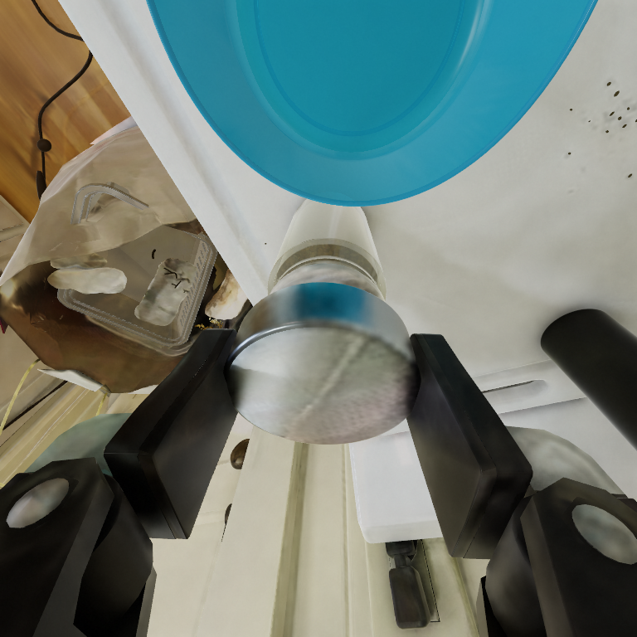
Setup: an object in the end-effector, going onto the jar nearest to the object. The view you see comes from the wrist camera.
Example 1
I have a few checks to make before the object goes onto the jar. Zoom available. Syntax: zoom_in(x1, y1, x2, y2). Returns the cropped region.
zoom_in(250, 180, 510, 440)
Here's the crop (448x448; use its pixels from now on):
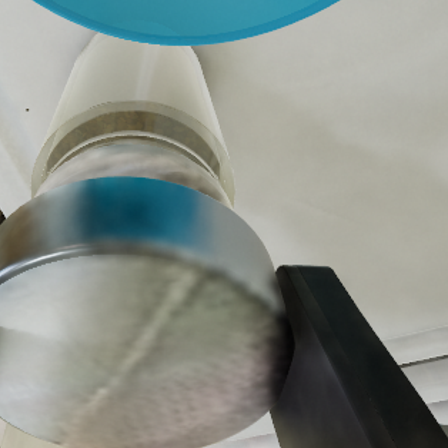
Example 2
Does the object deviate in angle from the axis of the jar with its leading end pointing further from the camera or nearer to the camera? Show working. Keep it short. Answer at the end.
Leading end at (125, 298)
10 mm back along its center line: (123, 350)
If it were straight, that would be at (123, 347)
The difference has a component of 3.3 px further from the camera
At about 4.99 px/mm, that's 3.3 / 4.99 = 0.7 mm
Its tail end leans asin(0.7 / 10) = 4° that way, so its leading end points nearer to the camera
Answer: nearer
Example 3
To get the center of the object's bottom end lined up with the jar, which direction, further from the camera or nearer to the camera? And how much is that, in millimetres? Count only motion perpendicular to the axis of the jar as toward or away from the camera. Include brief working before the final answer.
Leading end at (125, 298), jar at (129, 257)
Gap along the axis ≈ 12.7 mm
Pushed straight on, it lands at (128, 249)
Its miss has a component of 8.0 px nearer to the camera
Scale that way ≈ 4.55 px/mm
Offset = 8.0 / 4.55 = 1.8 mm
Answer: further, 1.8 mm
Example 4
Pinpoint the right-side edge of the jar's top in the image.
(239, 262)
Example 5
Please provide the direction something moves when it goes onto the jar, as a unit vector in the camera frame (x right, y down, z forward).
[0.04, -0.58, 0.81]
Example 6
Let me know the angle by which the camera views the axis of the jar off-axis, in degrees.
38 degrees
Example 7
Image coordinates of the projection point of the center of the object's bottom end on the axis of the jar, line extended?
(127, 306)
